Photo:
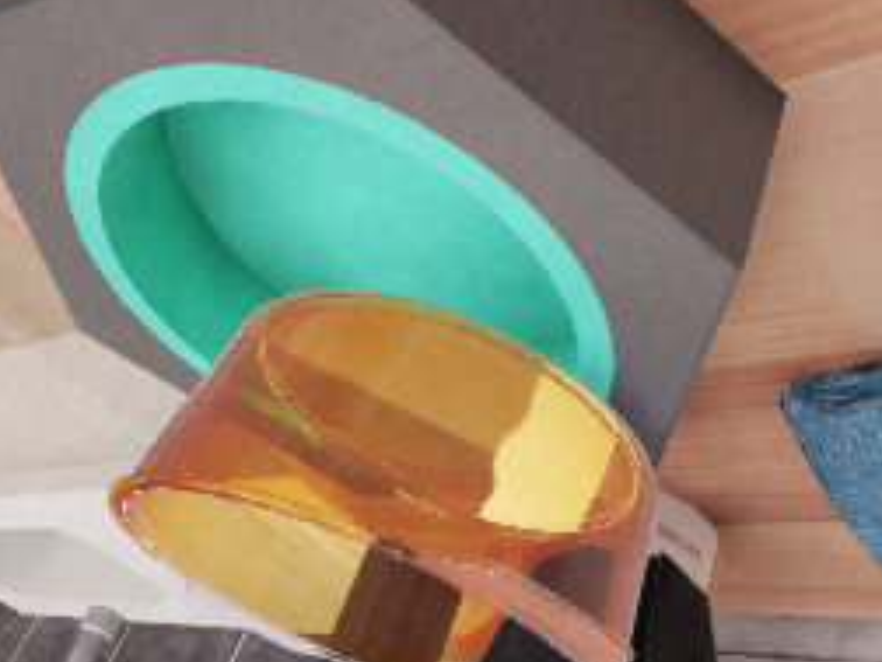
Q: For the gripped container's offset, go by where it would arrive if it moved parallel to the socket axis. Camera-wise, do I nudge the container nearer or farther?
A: nearer
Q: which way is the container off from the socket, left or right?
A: right
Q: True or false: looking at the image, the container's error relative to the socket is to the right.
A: True
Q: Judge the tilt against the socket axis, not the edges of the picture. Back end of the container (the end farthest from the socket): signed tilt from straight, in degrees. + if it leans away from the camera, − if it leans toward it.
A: 5.2°
